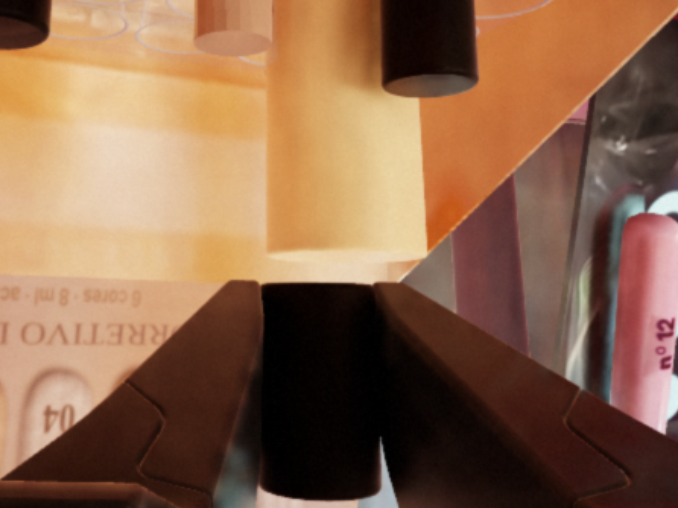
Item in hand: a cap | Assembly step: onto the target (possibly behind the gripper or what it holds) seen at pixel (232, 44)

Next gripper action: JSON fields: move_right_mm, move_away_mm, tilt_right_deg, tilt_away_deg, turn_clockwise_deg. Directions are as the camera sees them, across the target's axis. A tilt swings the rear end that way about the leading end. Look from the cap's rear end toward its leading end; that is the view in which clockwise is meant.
{"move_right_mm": -11.0, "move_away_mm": 1.1, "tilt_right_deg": 0, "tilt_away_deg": -1, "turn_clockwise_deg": 0}
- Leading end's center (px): (316, 284)
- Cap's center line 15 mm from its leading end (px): (318, 410)
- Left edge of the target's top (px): (193, 44)
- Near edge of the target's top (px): (230, 30)
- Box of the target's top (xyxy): [193, 30, 272, 56]
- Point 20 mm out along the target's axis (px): (231, 186)
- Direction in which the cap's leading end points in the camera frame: [0.01, -0.96, 0.27]
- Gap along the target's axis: 33 mm
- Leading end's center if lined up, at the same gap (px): (230, 283)
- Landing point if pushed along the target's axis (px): (312, 41)
